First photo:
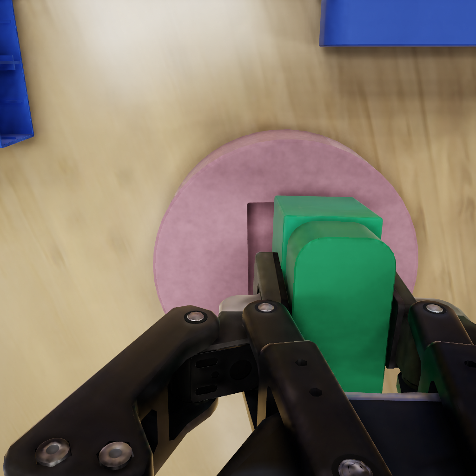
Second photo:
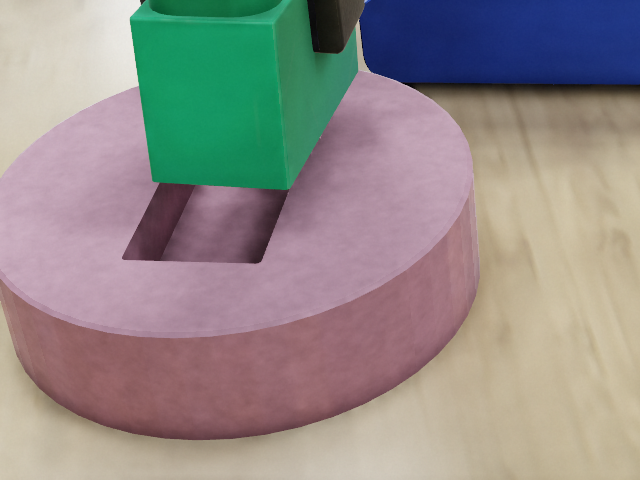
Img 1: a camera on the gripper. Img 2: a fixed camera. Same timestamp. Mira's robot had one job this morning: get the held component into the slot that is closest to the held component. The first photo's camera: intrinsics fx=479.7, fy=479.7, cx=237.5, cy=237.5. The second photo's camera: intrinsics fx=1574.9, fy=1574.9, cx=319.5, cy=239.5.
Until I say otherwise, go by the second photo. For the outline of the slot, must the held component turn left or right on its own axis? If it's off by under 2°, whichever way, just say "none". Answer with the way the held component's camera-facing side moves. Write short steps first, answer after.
Across its leading end, its midline runs from (197, 119) to (327, 126)
Matched to the slot, that would run from (196, 121) to (327, 124)
So it's rolled about 3° left
Answer: Right

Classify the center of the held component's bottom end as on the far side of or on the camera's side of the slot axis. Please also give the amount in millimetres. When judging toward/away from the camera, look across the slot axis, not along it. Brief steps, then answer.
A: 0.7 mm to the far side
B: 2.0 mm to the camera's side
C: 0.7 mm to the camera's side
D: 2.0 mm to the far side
The second photo: leading end at (261, 122), slot at (226, 180)
The first photo: leading end at (309, 273), slot at (284, 272)
Let g be the gap along the axis, d the offset away from the second photo's camera, and s the offset to the right in the second photo
s ≈ 10.2 mm
In the second photo it looks 11.6 mm out along the axis: 0.85 g + 0.53 d - 0.01 s = 11.6
In the first photo it looks 1.9 mm out along the axis: 0.42 g - 0.89 d - 0.15 s = 1.9
Solving: g = 12.5 mm, d = 2.0 mm
Answer: D

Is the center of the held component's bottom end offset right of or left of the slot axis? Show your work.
Leading end at (261, 122), slot at (226, 180)
Gap along the axis ≈ 12.5 mm
Pushed straight in, it lands at (268, 168)
Its miss has a component of 44.1 px right
Scale that way ≈ 4.3 px/mm
Offset = 44.1 / 4.3 = 10.3 mm
Answer: Right

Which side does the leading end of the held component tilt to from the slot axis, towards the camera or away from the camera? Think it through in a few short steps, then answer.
If it were straight, the held component would be seen about 60° from end-on
It's seen about 65° from end-on
Its rear end leans 65 - 60 = 5° away from the camera, so its leading end points towards the camera
Answer: Towards

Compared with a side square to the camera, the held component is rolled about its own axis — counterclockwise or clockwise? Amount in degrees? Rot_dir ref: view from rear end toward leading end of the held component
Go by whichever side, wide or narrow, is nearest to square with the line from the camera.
Clockwise, 19°

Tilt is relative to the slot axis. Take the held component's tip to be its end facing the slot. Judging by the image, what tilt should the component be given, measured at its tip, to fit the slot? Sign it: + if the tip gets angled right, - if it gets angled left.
3°

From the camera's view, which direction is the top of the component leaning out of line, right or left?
Right
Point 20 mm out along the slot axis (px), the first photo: (288, 294)
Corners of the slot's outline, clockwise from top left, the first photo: (246, 202), (324, 201), (318, 336), (248, 336)
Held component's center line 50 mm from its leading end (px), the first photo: (334, 326)
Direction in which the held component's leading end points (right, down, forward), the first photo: [0.00, -0.25, 0.97]
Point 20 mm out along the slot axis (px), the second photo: (212, 106)
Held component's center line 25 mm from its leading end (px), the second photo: (251, 20)
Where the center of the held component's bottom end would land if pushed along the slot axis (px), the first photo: (306, 261)

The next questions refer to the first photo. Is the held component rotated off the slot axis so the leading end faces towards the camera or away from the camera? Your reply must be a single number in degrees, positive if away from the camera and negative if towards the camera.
6

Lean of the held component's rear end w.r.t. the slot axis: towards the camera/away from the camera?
Towards

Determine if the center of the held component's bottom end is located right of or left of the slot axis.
Right
